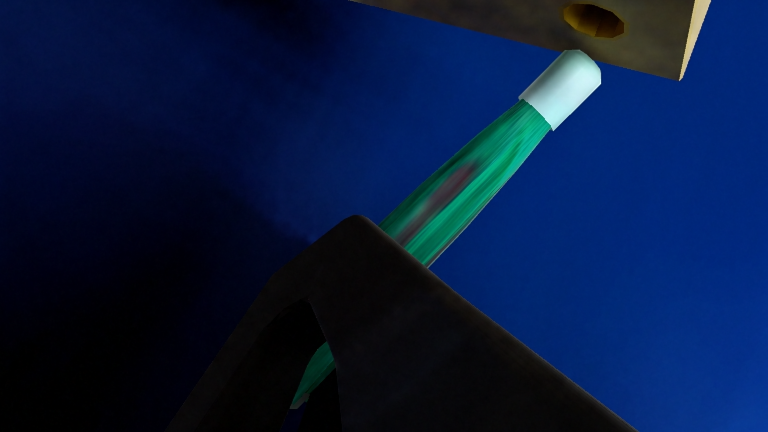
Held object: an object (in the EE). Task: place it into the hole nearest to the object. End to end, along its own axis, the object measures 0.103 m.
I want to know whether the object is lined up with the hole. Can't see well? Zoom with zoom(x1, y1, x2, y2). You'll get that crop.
zoom(340, 0, 690, 350)
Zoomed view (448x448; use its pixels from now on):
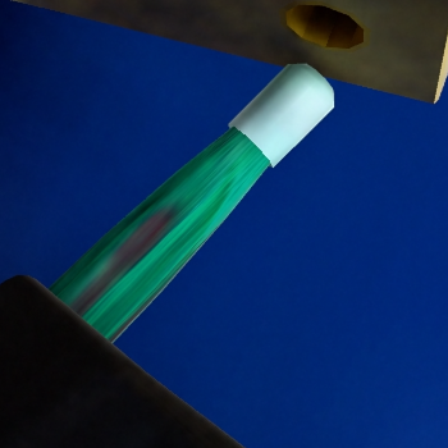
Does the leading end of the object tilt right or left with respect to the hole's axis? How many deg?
right, 24°
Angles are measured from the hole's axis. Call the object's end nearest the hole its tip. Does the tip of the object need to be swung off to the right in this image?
No.
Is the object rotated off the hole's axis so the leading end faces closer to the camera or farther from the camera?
closer
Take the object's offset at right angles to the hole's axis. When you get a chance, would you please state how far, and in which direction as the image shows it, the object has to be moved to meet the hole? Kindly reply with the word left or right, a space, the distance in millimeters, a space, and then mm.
left 1.1 mm
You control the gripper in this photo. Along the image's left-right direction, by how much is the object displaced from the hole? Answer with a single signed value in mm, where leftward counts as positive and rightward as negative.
-1.1 mm
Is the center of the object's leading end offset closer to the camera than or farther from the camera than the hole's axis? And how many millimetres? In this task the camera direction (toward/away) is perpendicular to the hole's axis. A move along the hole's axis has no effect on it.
farther, 5.1 mm
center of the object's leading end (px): (319, 77)
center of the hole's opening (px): (324, 27)
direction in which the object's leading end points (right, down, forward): [0.70, -0.70, -0.10]
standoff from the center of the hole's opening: 1.9 mm
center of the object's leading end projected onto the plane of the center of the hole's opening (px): (327, 57)
